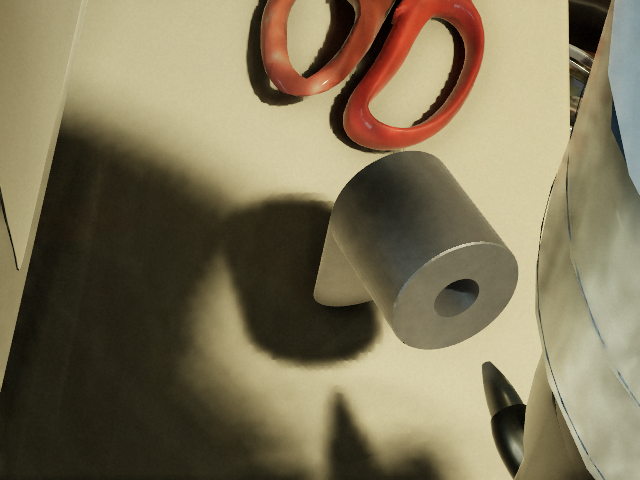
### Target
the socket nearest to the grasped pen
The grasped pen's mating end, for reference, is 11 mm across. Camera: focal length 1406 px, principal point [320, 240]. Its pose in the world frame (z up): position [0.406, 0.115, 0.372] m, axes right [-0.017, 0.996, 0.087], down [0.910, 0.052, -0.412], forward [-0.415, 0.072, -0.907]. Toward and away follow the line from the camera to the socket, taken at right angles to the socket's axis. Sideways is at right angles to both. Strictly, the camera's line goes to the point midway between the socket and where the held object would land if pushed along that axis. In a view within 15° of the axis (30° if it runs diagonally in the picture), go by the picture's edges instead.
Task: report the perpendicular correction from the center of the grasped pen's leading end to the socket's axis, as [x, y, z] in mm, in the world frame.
[-2.6, 0.1, 5.7]
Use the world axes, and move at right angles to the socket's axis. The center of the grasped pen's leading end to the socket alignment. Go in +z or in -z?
+z
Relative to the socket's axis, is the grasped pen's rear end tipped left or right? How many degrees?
Left, 9 deg
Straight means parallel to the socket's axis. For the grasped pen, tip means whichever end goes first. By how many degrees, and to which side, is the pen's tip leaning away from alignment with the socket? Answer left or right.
9 degrees, right
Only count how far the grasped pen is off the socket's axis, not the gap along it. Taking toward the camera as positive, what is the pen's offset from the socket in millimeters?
-5.3 mm
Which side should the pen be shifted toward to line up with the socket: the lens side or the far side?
the lens side
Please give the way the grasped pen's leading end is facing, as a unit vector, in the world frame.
[-0.93, -0.29, -0.23]
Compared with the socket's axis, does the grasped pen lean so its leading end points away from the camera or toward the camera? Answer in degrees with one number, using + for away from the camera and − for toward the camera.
-6
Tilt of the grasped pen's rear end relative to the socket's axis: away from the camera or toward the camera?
Away
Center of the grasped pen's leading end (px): [486, 363]
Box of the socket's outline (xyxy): [433, 278, 479, 317]
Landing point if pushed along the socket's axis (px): [452, 315]
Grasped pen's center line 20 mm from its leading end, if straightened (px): [523, 417]
